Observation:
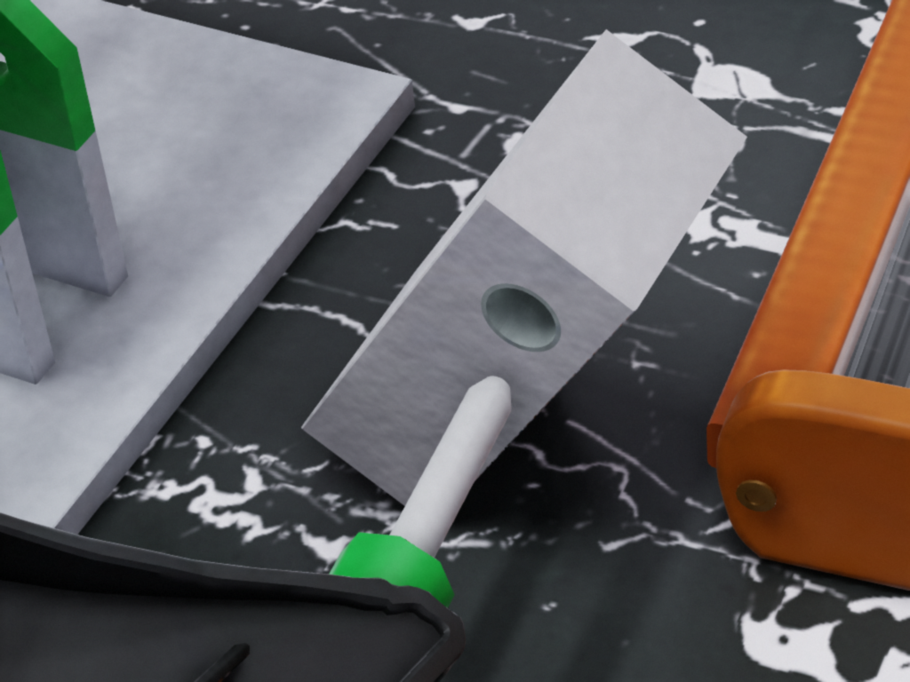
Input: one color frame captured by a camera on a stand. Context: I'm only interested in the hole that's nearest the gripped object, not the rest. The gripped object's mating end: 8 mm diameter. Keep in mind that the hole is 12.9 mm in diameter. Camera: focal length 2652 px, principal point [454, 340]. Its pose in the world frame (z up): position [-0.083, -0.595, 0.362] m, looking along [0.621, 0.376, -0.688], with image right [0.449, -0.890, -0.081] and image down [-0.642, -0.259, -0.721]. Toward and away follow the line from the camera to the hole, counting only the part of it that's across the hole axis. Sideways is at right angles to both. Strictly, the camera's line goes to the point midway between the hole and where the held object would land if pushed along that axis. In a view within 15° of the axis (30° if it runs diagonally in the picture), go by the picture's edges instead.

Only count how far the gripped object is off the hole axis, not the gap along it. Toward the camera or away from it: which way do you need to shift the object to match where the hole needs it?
Toward
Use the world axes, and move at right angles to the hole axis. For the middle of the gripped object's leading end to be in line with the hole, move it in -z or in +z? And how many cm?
+z, 1.0 cm
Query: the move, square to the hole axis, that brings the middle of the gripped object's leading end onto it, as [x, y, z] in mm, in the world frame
[0.0, -1.9, 10.4]
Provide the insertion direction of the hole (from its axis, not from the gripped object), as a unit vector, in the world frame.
[1.00, 0.00, 0.00]
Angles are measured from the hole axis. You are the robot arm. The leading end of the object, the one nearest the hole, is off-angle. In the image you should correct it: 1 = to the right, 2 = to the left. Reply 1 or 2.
1
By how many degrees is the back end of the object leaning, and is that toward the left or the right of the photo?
4.6°, toward the right.
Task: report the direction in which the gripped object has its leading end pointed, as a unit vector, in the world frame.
[1.00, 0.07, 0.03]
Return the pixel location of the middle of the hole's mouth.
[520, 318]
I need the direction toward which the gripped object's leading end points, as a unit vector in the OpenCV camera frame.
[0.38, -0.68, 0.62]
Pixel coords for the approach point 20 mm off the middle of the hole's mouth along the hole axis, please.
[467, 397]
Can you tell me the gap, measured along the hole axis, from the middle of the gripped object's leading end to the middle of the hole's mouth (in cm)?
0.6 cm
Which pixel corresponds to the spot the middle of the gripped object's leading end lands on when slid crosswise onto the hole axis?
[503, 343]
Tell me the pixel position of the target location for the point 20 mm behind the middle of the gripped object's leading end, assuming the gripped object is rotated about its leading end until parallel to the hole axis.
[444, 465]
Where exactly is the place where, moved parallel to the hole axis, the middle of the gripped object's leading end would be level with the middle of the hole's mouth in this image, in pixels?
[514, 359]
